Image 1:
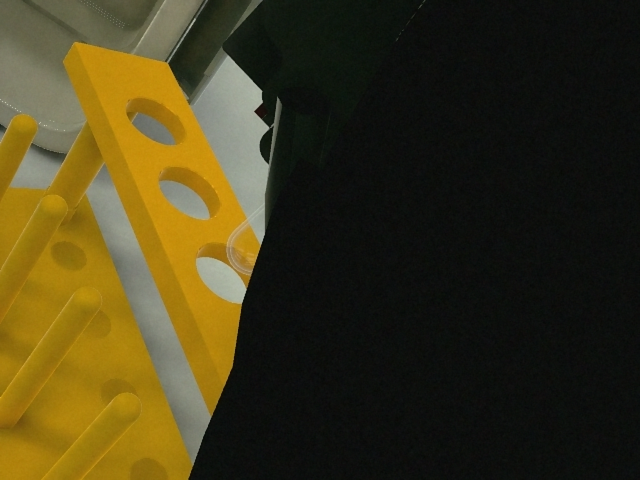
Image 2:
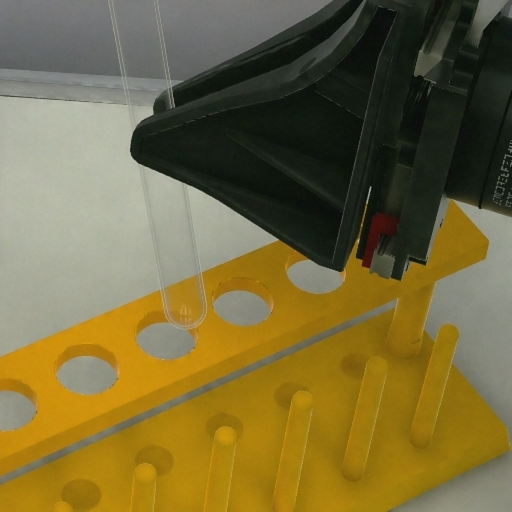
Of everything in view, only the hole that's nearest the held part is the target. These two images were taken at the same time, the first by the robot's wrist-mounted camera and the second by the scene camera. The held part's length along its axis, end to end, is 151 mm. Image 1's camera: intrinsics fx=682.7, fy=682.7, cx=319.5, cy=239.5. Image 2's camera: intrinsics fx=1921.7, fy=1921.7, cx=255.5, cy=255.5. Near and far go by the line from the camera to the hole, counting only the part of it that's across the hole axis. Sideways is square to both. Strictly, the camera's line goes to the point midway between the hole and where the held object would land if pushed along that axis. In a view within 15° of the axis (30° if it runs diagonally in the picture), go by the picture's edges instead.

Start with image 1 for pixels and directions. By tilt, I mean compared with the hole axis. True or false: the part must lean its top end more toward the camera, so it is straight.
True
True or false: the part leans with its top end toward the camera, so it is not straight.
False
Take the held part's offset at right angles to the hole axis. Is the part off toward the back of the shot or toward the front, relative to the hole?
Toward the front
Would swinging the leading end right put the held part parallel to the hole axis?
Yes
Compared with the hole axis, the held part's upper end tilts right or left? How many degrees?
6° right
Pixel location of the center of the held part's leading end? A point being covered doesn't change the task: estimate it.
(234, 265)
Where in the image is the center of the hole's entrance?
(228, 272)
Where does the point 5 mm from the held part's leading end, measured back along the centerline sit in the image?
(246, 254)
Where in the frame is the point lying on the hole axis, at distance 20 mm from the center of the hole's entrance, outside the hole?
(264, 232)
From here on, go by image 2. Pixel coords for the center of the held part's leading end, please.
(188, 324)
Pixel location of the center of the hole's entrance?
(166, 334)
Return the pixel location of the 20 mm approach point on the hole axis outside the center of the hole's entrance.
(169, 297)
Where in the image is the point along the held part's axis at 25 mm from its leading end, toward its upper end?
(178, 268)
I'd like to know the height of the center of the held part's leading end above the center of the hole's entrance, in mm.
9.8
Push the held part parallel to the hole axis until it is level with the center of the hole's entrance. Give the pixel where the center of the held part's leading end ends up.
(186, 342)
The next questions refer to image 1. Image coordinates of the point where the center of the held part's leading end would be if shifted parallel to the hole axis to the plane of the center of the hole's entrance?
(217, 284)
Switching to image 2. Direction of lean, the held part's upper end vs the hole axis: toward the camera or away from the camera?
Away
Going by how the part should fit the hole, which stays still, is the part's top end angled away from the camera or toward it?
The top end is angled 11 degrees away from the camera.
